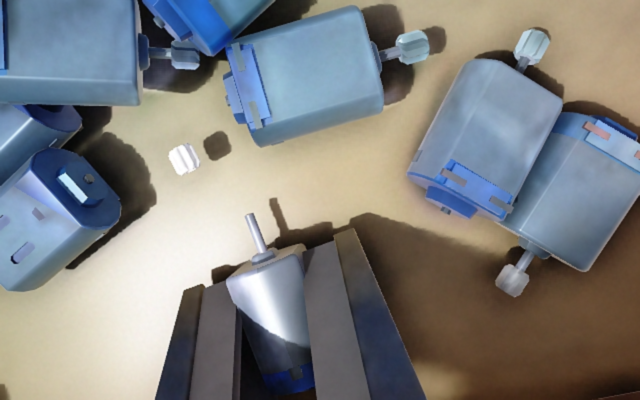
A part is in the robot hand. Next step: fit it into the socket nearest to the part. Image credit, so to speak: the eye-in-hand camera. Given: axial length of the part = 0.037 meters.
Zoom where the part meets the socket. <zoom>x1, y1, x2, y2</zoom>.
<zoom>60, 80, 380, 400</zoom>
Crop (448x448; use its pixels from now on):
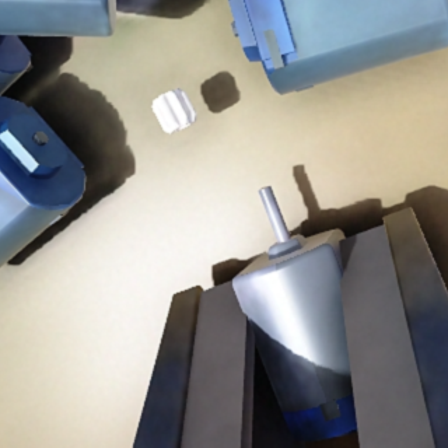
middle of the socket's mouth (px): (182, 127)
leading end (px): (263, 186)
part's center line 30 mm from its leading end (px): (339, 382)
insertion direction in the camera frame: [-0.46, -0.89, -0.03]
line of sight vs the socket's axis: 82°
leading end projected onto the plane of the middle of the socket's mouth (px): (222, 107)
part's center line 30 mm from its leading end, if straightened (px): (360, 372)

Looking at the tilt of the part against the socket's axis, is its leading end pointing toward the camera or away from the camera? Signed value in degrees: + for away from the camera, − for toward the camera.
-1

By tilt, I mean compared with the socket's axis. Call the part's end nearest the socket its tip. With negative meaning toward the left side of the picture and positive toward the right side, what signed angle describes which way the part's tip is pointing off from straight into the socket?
+6°
